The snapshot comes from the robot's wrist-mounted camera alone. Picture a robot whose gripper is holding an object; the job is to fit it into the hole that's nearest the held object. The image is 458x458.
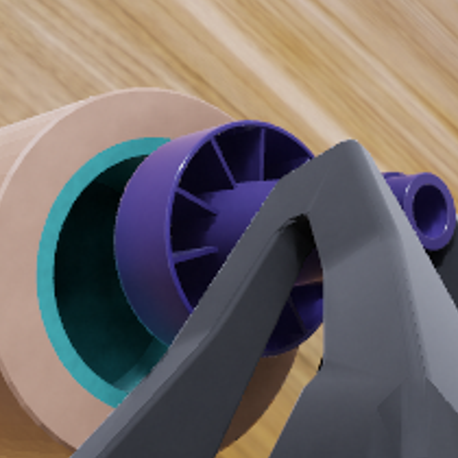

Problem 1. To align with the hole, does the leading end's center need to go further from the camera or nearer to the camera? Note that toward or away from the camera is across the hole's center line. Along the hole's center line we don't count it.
nearer
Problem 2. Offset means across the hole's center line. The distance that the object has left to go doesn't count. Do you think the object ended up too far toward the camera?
No
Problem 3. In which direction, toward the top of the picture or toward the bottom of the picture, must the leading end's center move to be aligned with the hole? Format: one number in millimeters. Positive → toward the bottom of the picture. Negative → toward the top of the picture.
4
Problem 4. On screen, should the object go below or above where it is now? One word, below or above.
below
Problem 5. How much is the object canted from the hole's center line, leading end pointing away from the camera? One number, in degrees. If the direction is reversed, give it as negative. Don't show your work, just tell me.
-4
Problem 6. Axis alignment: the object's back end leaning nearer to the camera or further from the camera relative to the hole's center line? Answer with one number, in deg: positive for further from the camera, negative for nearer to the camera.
4
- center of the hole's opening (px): (163, 273)
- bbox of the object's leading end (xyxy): [108, 139, 278, 355]
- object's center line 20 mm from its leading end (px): (281, 233)
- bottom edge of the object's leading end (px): (211, 353)
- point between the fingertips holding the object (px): (364, 193)
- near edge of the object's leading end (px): (109, 257)
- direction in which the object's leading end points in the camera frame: [-0.72, 0.19, 0.67]
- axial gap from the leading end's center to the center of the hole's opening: 4 mm
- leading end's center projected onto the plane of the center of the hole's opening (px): (184, 247)
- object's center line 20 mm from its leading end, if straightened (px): (274, 234)
